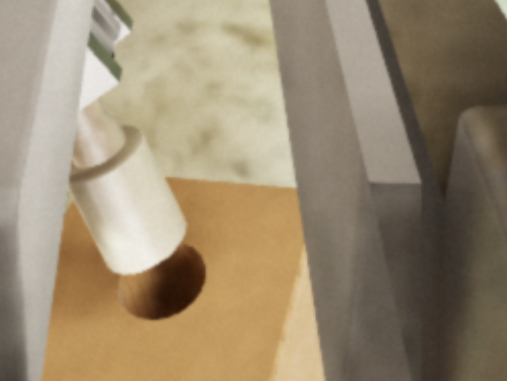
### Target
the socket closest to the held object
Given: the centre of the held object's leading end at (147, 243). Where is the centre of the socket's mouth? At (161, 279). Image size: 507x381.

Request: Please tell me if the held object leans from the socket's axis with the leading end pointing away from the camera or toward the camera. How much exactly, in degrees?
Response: toward, 15°

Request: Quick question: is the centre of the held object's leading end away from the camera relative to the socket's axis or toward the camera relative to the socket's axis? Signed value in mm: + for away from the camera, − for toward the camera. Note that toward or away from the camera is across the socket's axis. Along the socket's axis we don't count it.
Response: 0

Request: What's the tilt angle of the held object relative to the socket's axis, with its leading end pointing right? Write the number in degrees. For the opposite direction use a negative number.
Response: 7

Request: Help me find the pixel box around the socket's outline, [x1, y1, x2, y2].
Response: [117, 241, 205, 320]

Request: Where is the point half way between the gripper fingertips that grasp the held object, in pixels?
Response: (83, 72)

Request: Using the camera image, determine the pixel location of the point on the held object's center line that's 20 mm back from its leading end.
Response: (93, 135)

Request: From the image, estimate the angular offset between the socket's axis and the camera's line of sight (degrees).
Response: 43°

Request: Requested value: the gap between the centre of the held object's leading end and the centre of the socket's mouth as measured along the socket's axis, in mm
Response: 9 mm

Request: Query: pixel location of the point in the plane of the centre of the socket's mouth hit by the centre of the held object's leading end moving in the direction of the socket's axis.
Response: (160, 282)

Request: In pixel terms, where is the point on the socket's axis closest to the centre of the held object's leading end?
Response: (148, 240)
